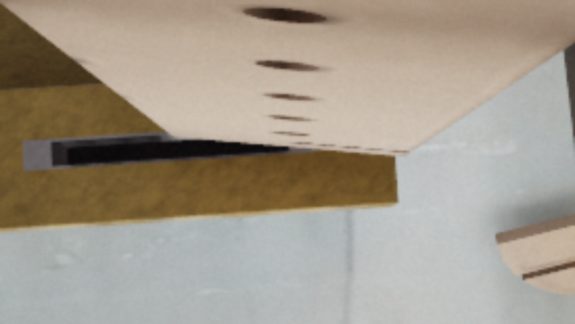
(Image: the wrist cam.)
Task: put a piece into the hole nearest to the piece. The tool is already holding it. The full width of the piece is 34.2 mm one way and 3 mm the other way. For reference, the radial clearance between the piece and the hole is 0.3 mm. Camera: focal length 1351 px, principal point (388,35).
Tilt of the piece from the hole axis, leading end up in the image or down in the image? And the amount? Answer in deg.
0°
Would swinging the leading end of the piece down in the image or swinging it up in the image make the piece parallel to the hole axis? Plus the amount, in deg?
0°
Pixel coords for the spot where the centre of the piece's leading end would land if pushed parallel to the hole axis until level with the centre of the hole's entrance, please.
(290,136)
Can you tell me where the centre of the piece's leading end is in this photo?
(290,136)
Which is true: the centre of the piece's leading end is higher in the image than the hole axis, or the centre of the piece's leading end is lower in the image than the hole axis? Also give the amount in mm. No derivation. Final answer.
higher, 1.5 mm
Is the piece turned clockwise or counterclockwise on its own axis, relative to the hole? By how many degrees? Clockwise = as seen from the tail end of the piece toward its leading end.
clockwise, 9°
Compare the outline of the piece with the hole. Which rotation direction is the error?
Clockwise
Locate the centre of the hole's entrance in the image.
(170,146)
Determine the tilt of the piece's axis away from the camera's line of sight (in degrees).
4°
